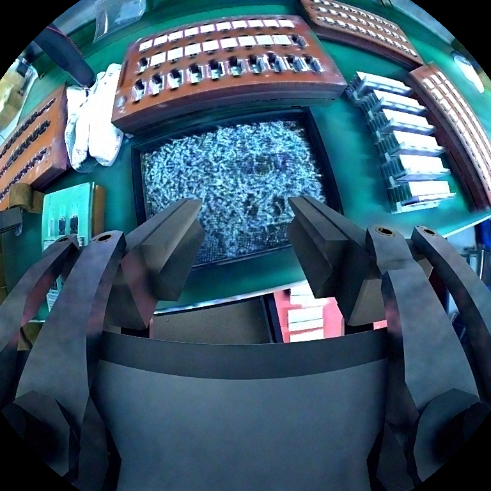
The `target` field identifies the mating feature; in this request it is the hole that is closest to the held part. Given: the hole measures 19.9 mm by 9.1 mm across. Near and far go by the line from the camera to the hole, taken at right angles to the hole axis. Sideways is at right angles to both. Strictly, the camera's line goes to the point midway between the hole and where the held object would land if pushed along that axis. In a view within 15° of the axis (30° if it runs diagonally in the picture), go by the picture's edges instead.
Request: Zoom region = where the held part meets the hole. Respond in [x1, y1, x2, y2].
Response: [0, 150, 100, 250]
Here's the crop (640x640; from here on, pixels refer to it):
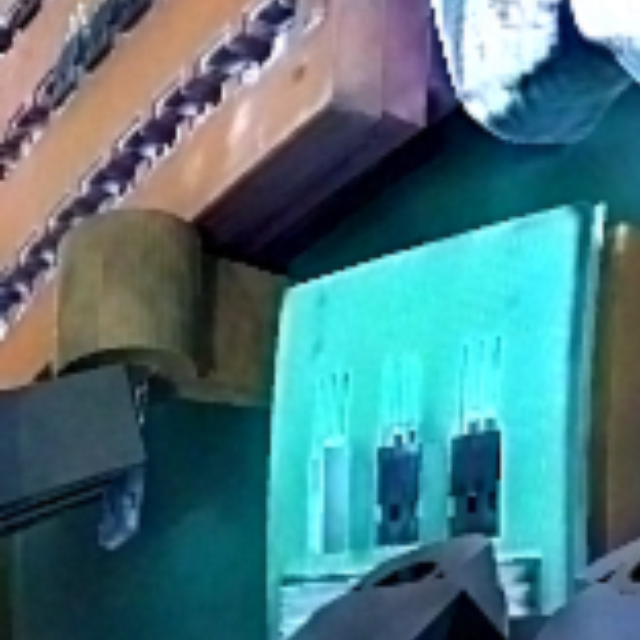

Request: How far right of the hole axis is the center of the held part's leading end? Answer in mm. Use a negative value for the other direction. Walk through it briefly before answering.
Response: Leading end at (139, 387), hole at (125, 379)
Gap along the axis ≈ 2.7 mm
Pushed straight in, it lands at (139, 376)
Its miss has a component of 14.1 px right
Scale that way ≈ 3.56 px/mm
Offset = 14.1 / 3.56 = 4.0 mm
Answer: 4.0
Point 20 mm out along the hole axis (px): (126, 462)
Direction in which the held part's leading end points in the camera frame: [-0.21, -0.96, 0.20]
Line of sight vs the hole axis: 69°
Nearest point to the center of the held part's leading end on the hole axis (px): (125, 390)
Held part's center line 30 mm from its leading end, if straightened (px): (143, 512)
